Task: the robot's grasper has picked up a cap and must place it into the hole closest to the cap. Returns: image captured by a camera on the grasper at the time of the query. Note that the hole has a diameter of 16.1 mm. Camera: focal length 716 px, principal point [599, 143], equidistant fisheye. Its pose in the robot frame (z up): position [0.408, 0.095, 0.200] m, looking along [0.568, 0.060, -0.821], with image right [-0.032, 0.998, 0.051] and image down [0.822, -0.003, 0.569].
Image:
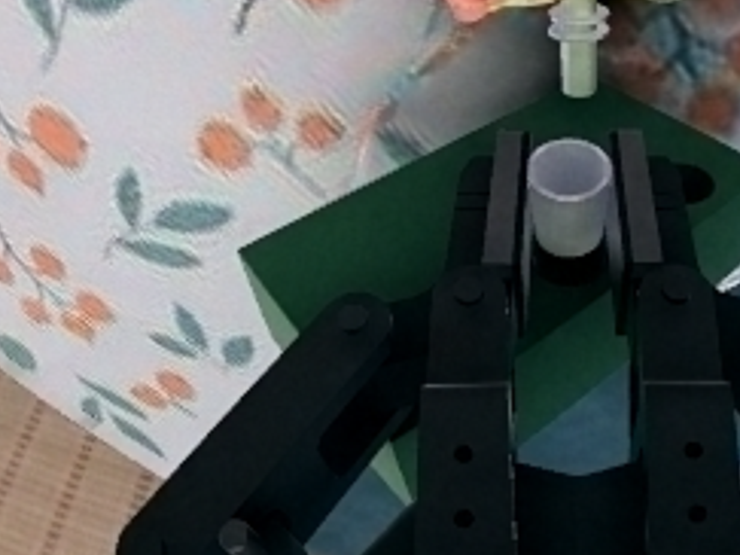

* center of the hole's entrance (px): [569, 258]
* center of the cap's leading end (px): [569, 233]
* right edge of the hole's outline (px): [605, 259]
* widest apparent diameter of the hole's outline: 72 px
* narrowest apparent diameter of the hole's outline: 50 px
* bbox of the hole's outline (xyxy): [533, 234, 605, 284]
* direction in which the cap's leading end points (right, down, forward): [-0.03, 0.71, 0.70]
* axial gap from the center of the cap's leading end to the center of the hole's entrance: 10 mm
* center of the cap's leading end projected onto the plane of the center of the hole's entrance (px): [569, 265]
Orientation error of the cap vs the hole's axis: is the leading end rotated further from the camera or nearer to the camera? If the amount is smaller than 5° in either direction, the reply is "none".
further
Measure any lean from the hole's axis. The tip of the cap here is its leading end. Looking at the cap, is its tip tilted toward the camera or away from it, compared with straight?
away
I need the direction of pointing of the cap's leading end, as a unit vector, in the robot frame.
[0.99, 0.01, -0.17]
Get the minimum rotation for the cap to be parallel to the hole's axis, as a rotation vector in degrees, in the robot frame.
[0, -10, 0]
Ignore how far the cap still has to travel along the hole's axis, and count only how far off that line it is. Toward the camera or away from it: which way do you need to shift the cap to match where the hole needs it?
Away
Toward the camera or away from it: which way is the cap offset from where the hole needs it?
Toward
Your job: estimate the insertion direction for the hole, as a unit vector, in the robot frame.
[1.00, 0.00, 0.00]
